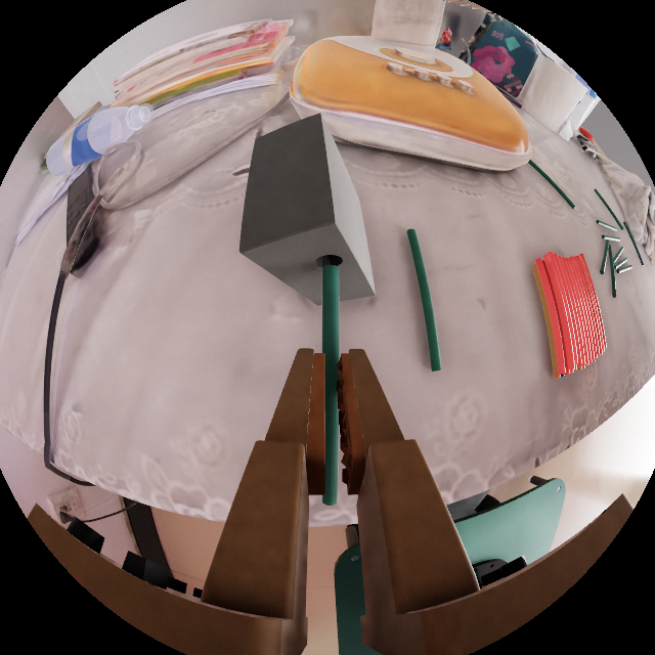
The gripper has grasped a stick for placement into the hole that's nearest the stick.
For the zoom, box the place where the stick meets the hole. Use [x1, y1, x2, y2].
[260, 220, 400, 360]
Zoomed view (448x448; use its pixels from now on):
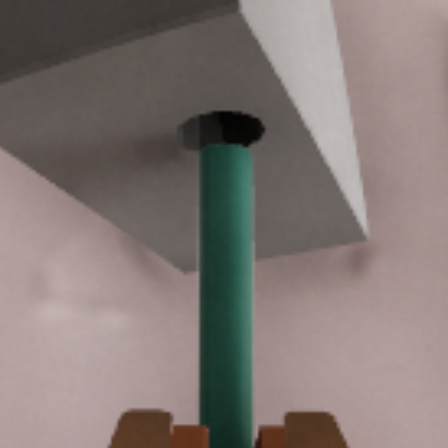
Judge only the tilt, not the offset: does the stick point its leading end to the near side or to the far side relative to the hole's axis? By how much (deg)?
8° to the near side
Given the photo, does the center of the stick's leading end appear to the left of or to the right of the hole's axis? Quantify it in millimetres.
0.4 mm right
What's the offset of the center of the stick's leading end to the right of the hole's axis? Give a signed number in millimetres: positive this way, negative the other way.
0.4
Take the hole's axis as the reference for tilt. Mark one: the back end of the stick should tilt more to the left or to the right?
right
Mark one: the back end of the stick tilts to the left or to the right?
left
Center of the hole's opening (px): (219, 133)
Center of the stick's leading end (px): (225, 150)
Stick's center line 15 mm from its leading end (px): (225, 308)
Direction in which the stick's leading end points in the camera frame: [0.00, -1.00, 0.08]
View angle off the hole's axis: 62°
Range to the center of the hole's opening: 7.5 cm
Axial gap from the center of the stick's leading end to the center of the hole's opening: 1.9 mm
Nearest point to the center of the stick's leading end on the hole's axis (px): (221, 151)
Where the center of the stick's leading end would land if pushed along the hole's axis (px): (223, 132)
